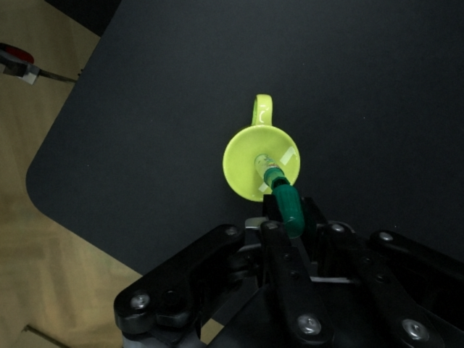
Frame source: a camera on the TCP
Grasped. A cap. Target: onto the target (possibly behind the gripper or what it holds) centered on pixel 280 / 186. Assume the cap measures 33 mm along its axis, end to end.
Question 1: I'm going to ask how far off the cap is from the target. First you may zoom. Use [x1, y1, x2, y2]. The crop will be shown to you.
[220, 160, 320, 260]
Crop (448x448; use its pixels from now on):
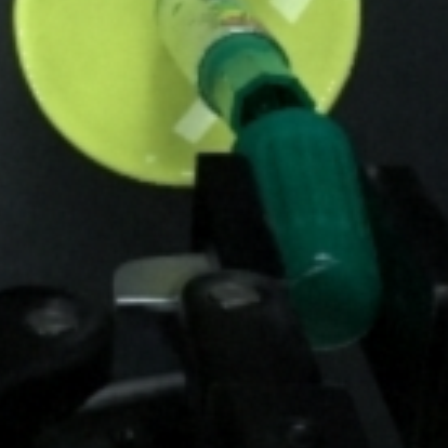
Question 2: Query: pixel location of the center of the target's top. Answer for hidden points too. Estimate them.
(272, 115)
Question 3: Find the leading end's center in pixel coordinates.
(288, 159)
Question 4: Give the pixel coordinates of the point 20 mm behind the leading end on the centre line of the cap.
(308, 246)
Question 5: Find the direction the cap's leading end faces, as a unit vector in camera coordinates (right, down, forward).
[0.04, -0.49, 0.87]
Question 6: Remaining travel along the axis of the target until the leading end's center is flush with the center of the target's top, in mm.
6.2 mm
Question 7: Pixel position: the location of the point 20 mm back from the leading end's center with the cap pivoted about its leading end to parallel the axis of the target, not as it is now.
(316, 198)
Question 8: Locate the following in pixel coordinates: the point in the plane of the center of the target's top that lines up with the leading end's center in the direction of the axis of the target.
(281, 148)
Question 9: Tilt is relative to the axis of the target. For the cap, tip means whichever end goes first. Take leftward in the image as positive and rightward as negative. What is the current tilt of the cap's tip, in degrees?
-2°
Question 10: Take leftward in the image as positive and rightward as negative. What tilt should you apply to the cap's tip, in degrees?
2°
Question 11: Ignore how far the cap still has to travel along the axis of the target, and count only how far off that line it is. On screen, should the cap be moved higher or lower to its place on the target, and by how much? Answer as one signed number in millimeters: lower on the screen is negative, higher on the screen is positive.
+5.0 mm
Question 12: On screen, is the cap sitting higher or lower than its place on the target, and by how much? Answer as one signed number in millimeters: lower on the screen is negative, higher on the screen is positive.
-5.0 mm
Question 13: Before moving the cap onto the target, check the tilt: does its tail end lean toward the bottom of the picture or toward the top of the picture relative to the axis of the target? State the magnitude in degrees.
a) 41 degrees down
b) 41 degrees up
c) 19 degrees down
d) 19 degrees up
c
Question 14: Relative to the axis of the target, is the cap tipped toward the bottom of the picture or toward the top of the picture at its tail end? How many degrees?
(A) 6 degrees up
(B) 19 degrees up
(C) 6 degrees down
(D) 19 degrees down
D
